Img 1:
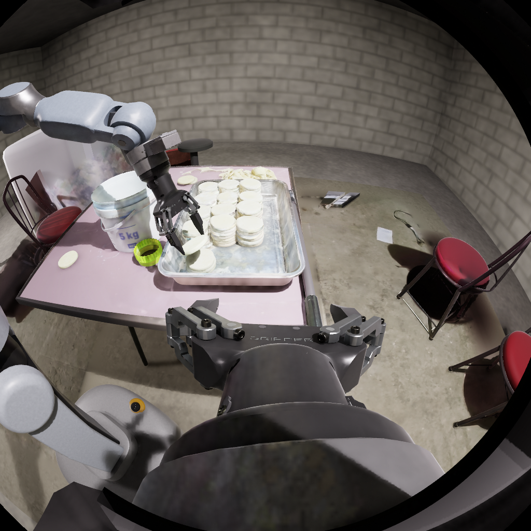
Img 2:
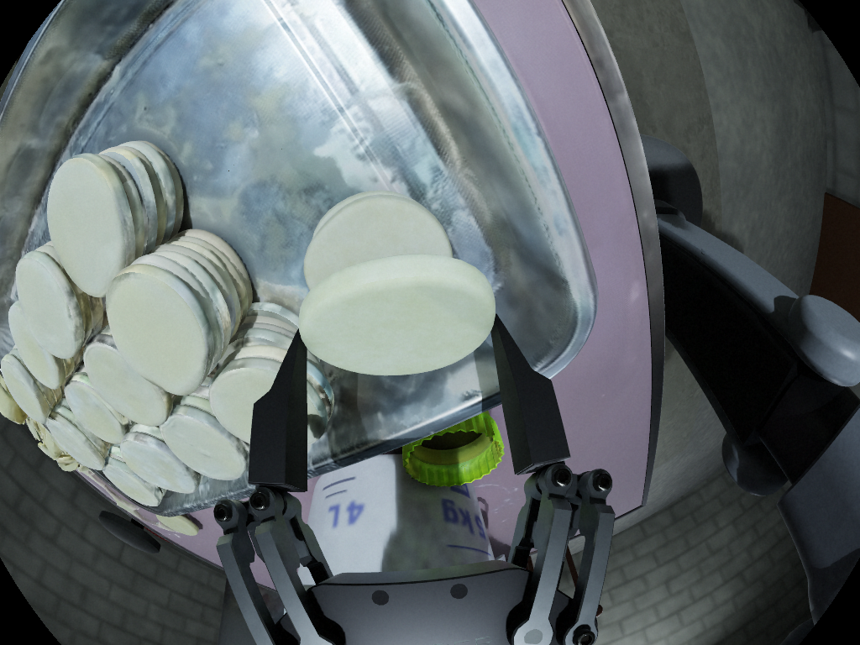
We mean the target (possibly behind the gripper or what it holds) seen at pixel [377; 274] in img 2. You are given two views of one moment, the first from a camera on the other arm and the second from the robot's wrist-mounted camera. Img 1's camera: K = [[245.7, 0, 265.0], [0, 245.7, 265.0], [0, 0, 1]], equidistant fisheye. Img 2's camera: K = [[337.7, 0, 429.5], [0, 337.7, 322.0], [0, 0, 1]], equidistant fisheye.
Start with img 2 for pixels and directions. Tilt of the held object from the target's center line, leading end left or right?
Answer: Left

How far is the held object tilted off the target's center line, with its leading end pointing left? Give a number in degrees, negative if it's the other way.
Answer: 4

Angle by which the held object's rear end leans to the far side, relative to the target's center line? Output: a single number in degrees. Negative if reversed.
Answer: 28

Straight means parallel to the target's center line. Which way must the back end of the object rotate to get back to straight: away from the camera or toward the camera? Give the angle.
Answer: Toward the camera, 28°
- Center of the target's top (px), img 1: (199, 257)
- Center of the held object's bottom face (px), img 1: (194, 246)
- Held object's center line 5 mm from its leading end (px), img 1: (193, 244)
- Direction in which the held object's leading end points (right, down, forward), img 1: [0.39, 0.78, 0.49]
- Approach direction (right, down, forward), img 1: [-0.04, 0.72, 0.70]
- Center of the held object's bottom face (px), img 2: (398, 317)
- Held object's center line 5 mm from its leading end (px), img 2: (399, 328)
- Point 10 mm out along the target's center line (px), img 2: (376, 282)
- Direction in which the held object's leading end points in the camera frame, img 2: [-0.10, -0.86, 0.50]
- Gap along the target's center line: 41 mm
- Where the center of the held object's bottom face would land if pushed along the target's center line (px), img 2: (397, 274)
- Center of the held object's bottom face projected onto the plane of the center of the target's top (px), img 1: (197, 259)

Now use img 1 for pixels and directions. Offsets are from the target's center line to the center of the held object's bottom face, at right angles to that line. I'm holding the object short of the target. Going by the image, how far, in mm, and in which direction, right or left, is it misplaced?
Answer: 8 mm, left

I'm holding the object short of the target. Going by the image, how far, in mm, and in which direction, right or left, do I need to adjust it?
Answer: 8 mm, right
